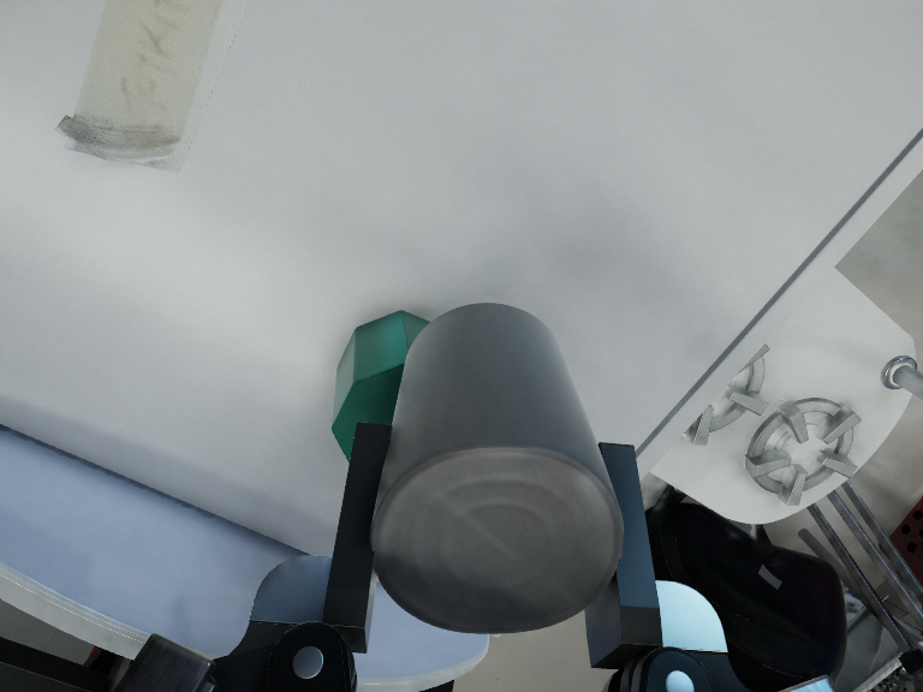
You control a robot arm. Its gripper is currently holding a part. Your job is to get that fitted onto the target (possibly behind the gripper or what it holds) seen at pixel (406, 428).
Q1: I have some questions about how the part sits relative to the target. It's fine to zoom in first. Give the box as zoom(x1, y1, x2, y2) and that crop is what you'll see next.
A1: zoom(270, 150, 730, 610)
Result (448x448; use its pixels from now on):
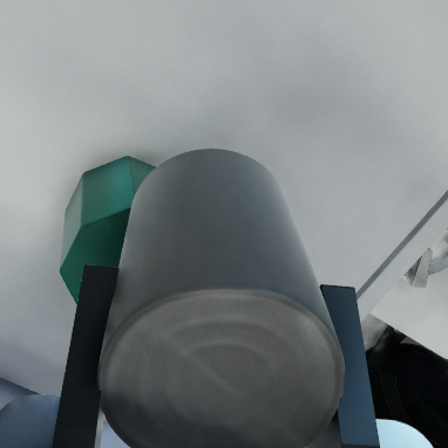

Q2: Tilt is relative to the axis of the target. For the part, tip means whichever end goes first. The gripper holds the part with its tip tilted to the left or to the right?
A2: The tip is tilted to the right.

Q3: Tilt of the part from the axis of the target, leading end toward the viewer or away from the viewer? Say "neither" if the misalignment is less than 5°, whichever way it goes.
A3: neither

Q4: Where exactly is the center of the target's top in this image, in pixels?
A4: (132, 271)

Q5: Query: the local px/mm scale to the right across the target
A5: 3.6

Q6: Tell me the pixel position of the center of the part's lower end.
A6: (209, 221)

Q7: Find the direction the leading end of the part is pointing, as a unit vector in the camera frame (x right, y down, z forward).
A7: [0.00, -0.43, 0.90]

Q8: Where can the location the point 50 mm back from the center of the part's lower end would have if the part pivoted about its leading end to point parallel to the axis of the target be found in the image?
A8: (256, 336)

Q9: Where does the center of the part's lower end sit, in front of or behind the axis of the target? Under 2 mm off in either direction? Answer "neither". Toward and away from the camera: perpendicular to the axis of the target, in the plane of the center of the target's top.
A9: In front

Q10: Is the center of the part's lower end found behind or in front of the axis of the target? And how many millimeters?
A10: In front, 11.8 mm

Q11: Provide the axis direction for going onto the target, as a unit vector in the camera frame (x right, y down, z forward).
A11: [-0.14, -0.40, 0.91]

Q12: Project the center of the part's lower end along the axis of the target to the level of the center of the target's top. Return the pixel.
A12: (207, 214)

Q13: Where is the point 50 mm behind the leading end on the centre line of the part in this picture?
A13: (217, 344)

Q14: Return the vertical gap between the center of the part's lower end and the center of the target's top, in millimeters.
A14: 4.1 mm

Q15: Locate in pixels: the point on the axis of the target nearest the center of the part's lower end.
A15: (133, 278)
